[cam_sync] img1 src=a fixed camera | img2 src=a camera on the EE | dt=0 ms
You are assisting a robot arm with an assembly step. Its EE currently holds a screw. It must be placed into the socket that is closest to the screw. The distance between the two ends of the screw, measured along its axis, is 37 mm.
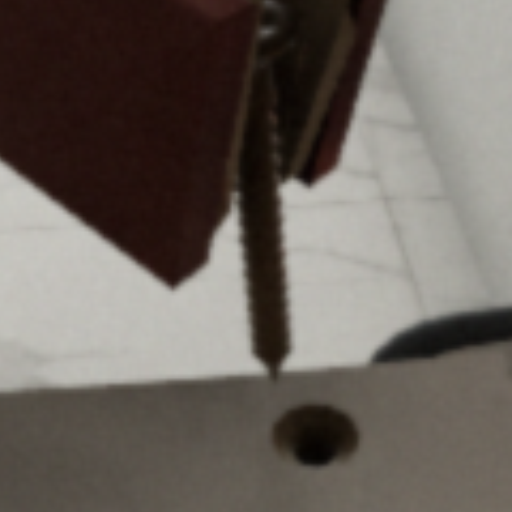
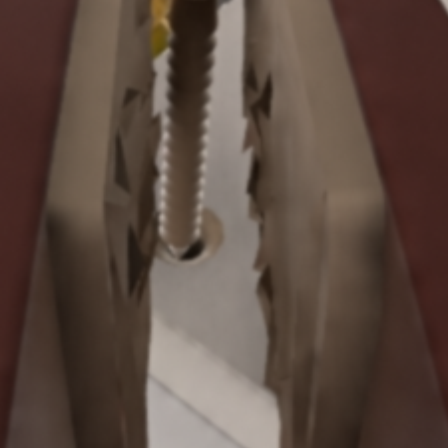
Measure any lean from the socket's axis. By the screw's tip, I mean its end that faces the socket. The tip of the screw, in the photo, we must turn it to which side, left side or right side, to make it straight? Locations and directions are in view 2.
right

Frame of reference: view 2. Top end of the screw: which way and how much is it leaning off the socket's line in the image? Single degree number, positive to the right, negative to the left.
5°

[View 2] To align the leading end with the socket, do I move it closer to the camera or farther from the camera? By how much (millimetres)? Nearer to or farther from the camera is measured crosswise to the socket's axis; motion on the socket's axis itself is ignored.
farther, 5 mm

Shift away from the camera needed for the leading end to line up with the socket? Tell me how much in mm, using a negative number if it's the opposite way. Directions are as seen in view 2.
5
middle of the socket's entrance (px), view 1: (315, 436)
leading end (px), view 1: (274, 383)
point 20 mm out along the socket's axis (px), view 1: (323, 262)
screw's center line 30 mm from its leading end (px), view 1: (250, 104)
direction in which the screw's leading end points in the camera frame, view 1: [0.04, 0.75, 0.66]
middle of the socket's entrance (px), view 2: (185, 233)
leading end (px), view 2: (177, 261)
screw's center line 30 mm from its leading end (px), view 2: (193, 23)
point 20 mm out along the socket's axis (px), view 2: (174, 93)
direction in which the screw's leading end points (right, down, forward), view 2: [-0.04, 0.77, 0.64]
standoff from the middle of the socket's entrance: 3 mm
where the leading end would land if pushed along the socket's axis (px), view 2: (179, 278)
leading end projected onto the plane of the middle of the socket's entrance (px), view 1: (274, 404)
